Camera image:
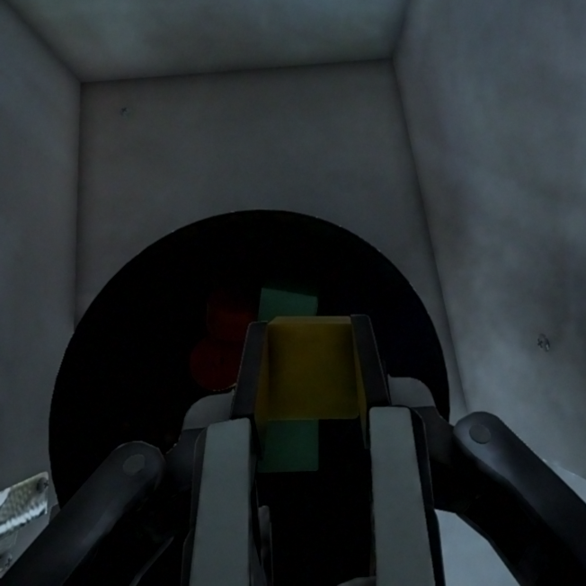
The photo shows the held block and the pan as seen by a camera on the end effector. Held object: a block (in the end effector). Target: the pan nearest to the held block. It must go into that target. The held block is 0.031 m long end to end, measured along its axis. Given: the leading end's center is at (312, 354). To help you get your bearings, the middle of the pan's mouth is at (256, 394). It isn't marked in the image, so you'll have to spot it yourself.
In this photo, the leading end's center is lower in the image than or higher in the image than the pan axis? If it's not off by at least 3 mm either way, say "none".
Higher
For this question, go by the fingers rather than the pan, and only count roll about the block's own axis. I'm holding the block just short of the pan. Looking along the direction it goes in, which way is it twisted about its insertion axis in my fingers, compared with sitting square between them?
Clockwise
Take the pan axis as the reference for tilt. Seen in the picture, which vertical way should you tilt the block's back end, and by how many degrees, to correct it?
Up, 9°
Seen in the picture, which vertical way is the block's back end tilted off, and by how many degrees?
Down, 9°
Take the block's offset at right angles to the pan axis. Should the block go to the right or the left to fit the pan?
It should go to the left.
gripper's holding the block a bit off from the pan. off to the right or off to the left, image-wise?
to the right
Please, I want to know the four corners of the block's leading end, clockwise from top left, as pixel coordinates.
(275, 316), (350, 316), (350, 393), (273, 394)
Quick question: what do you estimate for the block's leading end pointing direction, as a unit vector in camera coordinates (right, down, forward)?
[-0.08, 0.11, 0.99]
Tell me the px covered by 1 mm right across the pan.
2.3
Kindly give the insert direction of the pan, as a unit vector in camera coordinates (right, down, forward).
[-0.07, 0.27, 0.96]
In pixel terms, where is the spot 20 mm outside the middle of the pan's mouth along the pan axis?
(249, 399)
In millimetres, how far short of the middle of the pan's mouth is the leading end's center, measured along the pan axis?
Hard to tell from nearly end-on: roughly 7 to 27 mm. A look from the side would settle it.
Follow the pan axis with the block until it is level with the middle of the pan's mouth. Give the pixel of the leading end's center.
(313, 354)
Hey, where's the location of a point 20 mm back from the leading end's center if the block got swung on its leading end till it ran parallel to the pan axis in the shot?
(312, 355)
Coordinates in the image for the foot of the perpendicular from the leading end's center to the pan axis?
(250, 398)
